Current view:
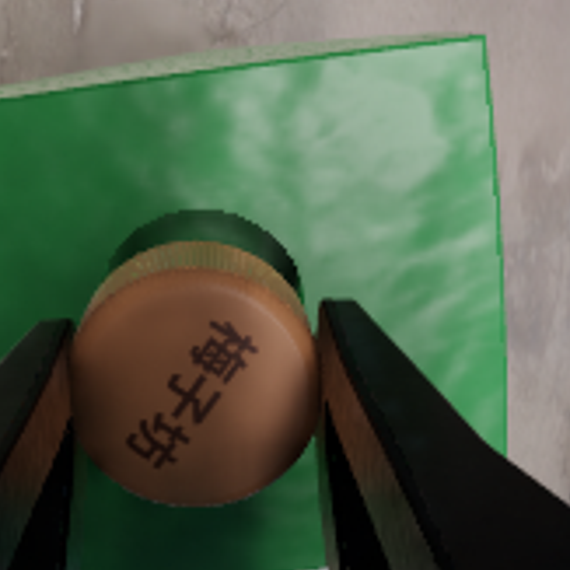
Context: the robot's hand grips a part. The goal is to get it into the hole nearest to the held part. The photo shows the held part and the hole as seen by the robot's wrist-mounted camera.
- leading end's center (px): (195, 354)
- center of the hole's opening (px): (201, 310)
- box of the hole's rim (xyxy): [98, 209, 304, 402]
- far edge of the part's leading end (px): (190, 459)
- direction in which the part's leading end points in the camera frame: [0.01, -0.09, 1.00]
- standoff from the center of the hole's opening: 24 mm
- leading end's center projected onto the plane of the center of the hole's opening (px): (198, 296)
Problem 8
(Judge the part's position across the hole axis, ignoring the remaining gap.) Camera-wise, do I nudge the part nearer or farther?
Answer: farther
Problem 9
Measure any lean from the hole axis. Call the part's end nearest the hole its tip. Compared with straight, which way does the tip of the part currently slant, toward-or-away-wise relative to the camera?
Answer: Away from the camera
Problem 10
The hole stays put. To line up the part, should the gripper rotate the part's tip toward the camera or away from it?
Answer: Rotate the tip 4° toward the camera.
